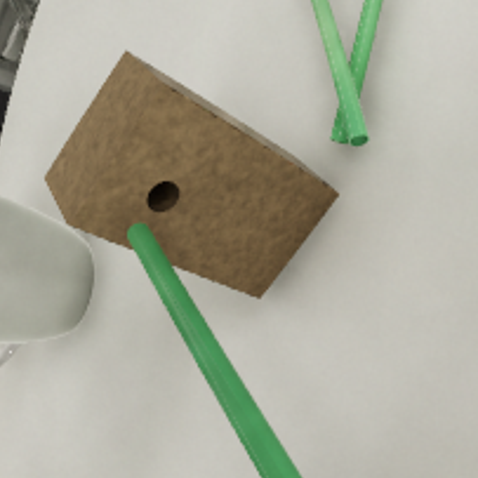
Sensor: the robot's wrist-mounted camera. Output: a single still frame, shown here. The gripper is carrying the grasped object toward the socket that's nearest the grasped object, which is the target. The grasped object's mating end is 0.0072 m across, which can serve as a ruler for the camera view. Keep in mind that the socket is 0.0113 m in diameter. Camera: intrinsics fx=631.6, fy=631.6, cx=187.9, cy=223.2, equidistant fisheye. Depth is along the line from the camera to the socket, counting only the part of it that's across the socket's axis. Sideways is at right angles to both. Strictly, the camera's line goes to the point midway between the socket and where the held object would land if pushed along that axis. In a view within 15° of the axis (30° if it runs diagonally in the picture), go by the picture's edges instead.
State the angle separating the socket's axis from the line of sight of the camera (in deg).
38°

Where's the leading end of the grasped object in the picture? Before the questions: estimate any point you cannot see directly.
(138, 232)

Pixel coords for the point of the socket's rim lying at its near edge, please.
(155, 185)

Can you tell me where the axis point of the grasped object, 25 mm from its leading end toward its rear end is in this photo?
(165, 280)

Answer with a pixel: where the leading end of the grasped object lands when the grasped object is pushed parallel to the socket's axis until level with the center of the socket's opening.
(128, 217)

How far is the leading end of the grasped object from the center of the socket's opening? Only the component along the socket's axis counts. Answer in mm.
9 mm

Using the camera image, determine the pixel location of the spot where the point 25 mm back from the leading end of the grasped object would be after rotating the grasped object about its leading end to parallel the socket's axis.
(170, 281)

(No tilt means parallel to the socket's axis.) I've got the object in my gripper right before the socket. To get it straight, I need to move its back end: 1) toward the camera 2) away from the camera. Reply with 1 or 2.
2

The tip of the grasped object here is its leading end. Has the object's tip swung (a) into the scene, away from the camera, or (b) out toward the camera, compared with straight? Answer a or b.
a

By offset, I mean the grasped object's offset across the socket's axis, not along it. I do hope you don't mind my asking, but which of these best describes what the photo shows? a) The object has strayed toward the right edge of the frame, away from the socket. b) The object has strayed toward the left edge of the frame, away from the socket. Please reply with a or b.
b

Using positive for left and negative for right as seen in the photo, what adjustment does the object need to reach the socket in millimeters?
-13 mm

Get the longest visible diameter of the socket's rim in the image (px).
36 px

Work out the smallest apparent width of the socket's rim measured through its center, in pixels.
28 px

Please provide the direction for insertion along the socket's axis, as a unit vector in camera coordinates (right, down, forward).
[-0.41, -0.52, 0.75]

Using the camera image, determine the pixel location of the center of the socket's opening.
(163, 196)
